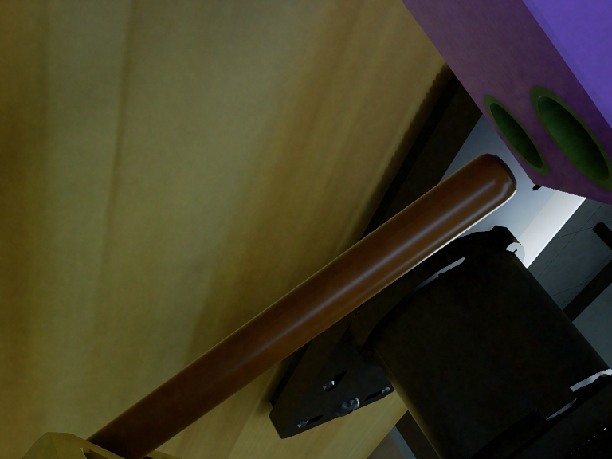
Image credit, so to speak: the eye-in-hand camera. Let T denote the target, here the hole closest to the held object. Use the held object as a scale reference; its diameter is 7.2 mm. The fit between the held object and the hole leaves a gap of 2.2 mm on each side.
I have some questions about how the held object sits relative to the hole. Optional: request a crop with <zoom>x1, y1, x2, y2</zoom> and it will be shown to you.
<zoom>242, 30, 612, 400</zoom>
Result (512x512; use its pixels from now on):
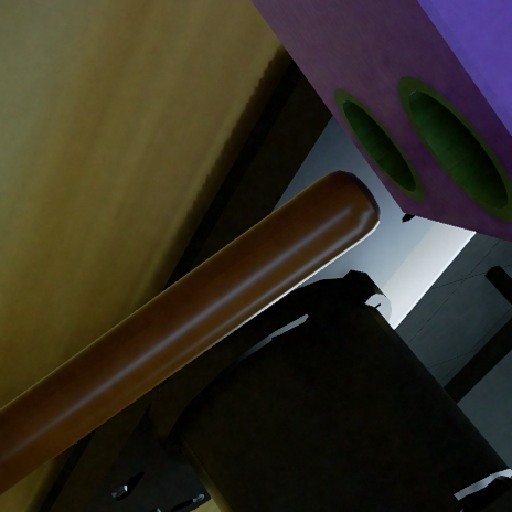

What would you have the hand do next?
Shift the held object 2.9 mm toward the top of the picture and 5.8 mm to the far side. Then slide it straight in.
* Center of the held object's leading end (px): (367, 190)
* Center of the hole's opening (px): (378, 145)
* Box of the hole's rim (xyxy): [342, 99, 415, 191]
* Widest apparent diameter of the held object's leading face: 70 px
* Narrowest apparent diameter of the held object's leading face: 12 px
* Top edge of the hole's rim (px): (343, 100)
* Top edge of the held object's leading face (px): (346, 162)
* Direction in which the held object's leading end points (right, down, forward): [0.80, -0.59, -0.11]
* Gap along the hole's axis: 4.6 mm
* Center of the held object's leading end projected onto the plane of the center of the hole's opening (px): (407, 161)
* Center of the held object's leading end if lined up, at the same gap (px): (341, 173)
